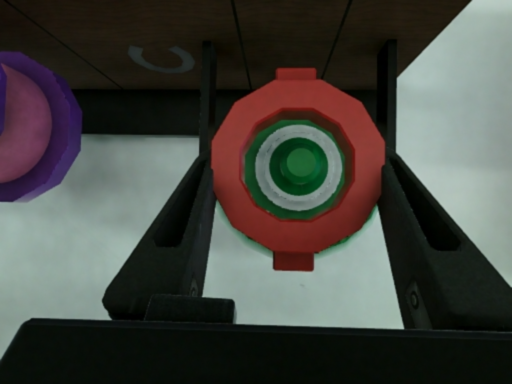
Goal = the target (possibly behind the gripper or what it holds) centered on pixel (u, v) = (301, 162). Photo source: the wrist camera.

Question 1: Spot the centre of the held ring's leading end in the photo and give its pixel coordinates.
[294, 169]
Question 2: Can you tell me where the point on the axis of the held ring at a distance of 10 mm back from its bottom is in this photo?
[295, 165]
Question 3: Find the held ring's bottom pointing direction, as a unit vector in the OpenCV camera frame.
[0.06, 0.05, 1.00]
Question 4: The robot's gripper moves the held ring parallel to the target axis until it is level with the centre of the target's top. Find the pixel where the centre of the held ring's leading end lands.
[290, 175]
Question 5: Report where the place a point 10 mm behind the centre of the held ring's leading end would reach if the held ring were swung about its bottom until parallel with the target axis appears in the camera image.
[295, 166]
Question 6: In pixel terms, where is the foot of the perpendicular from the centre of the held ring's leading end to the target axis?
[307, 153]
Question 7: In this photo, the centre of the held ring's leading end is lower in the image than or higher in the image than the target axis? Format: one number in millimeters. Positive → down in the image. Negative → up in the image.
+6.4
